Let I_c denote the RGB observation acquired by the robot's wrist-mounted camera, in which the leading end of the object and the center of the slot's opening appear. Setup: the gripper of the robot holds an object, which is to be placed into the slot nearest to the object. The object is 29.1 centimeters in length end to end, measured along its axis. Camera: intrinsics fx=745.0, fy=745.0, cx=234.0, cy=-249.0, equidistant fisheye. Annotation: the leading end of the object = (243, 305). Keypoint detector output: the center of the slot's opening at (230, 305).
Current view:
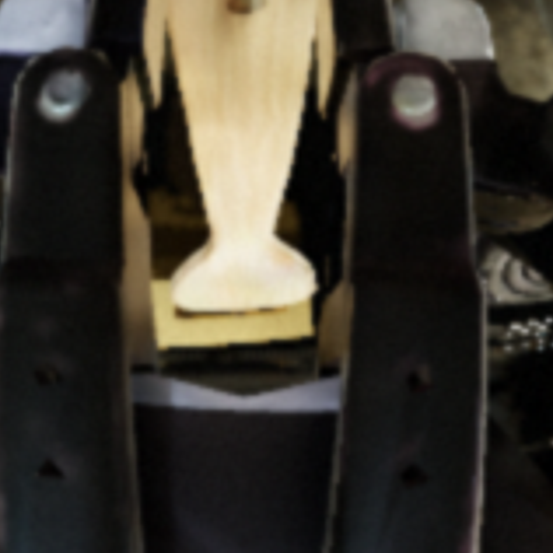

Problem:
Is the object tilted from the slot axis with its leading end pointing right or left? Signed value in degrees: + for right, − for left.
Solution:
+12

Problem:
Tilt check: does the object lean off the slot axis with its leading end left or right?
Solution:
Right

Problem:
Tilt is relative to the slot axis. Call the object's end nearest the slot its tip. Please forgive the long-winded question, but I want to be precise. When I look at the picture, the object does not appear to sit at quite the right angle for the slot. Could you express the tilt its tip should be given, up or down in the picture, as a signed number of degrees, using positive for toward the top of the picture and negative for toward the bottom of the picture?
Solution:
+15°

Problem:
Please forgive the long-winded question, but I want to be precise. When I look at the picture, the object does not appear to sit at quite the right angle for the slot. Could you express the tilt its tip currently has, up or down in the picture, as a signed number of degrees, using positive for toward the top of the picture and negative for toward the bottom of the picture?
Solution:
-15°

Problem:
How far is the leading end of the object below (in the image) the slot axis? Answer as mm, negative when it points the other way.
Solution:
-0.3

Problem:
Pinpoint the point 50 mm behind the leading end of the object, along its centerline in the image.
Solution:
(242, 283)

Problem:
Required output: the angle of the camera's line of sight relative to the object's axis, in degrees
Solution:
11 degrees

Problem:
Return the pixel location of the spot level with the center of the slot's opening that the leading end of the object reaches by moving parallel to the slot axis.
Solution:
(242, 305)
